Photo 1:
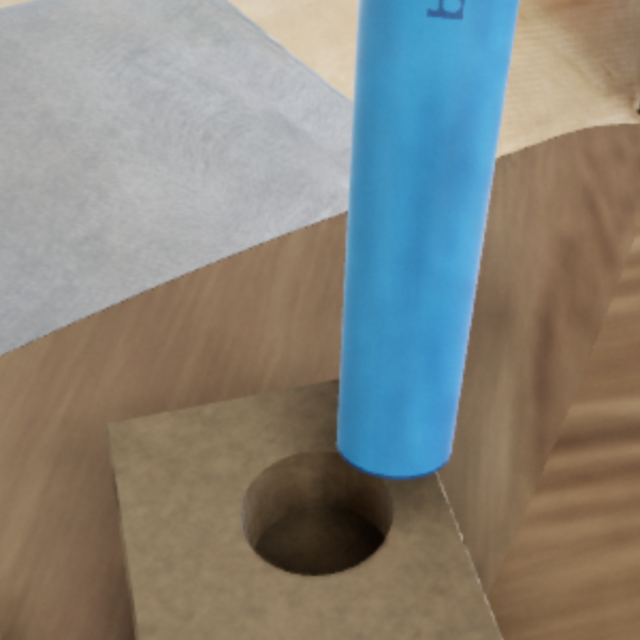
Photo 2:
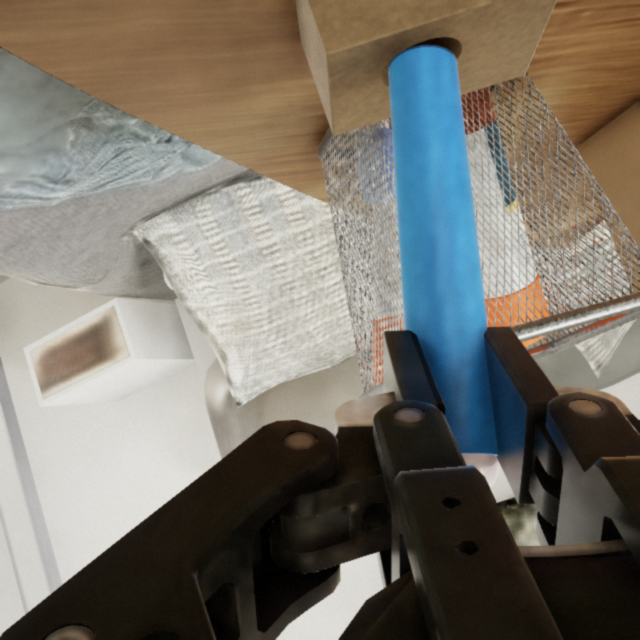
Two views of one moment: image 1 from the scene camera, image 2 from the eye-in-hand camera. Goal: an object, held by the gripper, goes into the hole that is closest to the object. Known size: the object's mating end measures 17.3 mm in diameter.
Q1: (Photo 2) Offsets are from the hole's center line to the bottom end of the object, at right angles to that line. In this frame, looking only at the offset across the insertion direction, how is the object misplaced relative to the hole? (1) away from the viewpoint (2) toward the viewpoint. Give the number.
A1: 2
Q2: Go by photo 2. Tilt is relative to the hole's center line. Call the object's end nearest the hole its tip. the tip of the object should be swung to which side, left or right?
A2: left
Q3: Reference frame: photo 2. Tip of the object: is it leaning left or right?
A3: Right.
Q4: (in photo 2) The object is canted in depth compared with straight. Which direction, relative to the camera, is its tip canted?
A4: Away from the camera
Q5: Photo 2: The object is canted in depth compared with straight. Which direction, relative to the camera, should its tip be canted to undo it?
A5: Toward the camera
